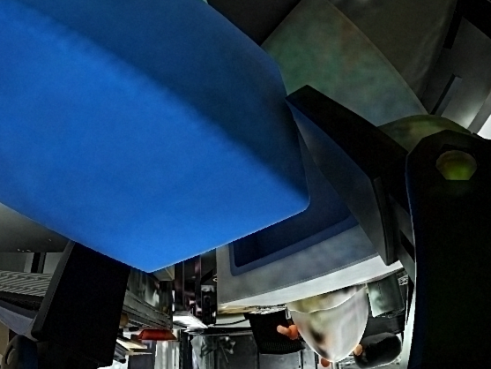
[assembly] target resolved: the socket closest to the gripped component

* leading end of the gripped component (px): [217, 169]
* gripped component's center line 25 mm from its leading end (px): [145, 124]
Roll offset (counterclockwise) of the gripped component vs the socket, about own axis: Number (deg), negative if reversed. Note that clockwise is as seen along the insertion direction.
0
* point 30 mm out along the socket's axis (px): [214, 161]
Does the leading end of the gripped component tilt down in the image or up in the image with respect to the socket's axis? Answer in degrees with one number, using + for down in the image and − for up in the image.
+13
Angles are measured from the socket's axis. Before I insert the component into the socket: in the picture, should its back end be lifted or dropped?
Dropped
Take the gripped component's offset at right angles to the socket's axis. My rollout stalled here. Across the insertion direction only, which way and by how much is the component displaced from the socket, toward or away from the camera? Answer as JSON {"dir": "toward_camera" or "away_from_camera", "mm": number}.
{"dir": "toward_camera", "mm": 19.4}
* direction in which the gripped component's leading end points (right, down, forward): [0.79, 0.44, 0.42]
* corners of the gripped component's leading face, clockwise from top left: [178, 153], [284, 64], [314, 211], [148, 275]
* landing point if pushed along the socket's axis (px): [300, 199]
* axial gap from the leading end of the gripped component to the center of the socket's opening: 38.0 mm
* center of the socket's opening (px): [272, 182]
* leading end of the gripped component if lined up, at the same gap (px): [195, 154]
